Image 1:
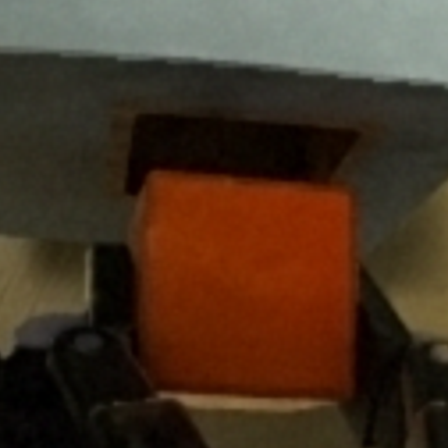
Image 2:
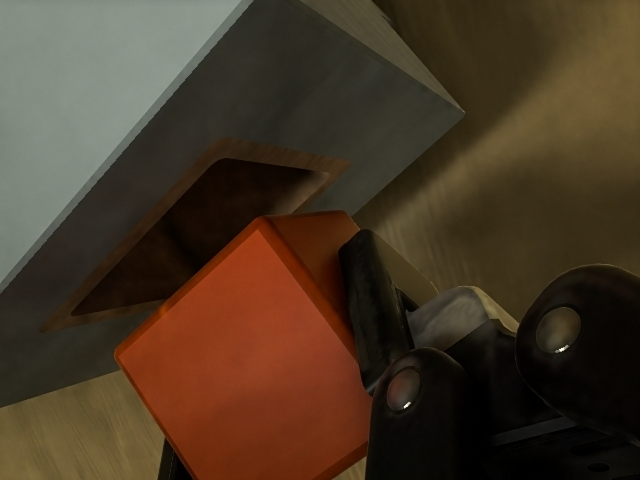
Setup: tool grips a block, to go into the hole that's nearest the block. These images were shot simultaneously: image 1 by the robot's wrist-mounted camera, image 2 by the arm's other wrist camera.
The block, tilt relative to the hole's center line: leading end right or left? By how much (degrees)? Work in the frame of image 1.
right, 1°
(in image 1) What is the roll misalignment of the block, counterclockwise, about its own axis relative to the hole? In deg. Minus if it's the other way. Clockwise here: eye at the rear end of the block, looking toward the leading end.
-2
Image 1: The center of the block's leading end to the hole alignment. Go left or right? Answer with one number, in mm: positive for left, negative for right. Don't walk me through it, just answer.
0
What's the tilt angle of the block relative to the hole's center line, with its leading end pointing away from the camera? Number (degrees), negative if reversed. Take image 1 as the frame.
-4
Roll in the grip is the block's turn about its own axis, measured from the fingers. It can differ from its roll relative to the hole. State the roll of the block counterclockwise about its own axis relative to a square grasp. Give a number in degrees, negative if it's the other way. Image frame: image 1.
0
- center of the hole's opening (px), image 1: (232, 166)
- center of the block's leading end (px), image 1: (233, 204)
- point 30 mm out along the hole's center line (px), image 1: (230, 310)
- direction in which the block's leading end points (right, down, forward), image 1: [0.09, -0.96, 0.28]
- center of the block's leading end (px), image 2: (236, 271)
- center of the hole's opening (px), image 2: (213, 238)
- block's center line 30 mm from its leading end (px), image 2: (329, 400)
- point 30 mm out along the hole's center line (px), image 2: (299, 365)
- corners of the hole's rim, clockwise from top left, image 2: (218, 156), (334, 173), (209, 290), (65, 317)
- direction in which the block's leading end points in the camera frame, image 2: [-0.59, -0.78, 0.18]
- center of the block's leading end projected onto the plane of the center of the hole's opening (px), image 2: (213, 237)
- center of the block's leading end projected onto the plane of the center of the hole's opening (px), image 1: (233, 166)
